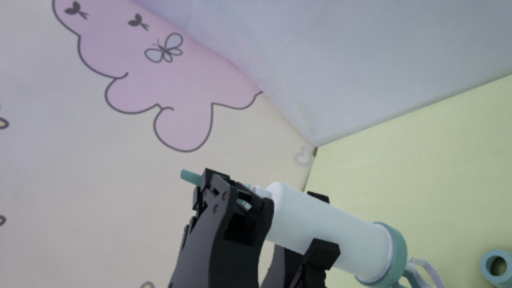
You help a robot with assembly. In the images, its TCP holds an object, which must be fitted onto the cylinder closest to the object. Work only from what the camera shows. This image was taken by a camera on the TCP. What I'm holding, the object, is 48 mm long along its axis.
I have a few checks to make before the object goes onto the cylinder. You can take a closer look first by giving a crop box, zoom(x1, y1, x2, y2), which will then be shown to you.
zoom(150, 130, 280, 260)
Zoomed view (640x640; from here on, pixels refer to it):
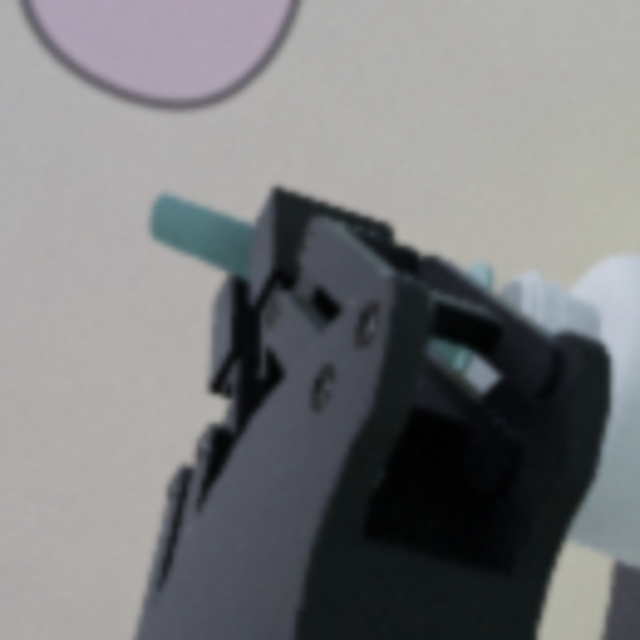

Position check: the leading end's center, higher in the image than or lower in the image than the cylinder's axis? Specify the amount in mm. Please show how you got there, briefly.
Leading end at x=460, y=334, cylinder at x=489, y=347
Gap along the axis ≈ 4.7 mm
Pushed straight on, it lands at x=489, y=346
Its miss has a component of 0.2 px up in the image
Scale that way ≈ 6.92 px/mm
Offset = 0.2 / 6.92 = 0.0 mm
Answer: 0.0 mm

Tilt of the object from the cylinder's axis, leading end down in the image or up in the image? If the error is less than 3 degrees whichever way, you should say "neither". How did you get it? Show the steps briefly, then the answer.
Leading end at x=460, y=334
30 mm back along its center line: x=270, y=259
If it were straight, that would be at x=273, y=251
The difference has a component of 8.6 px down in the image
At about 7.18 px/mm, that's 8.6 / 7.18 = 1.2 mm
Its rear end leans asin(1.2 / 30) = 2° that way, so its leading end points up in the image
Answer: neither
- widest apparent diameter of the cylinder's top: 162 px
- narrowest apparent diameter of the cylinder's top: 42 px
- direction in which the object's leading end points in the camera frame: [0.89, 0.39, 0.24]
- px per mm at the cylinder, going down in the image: 6.9
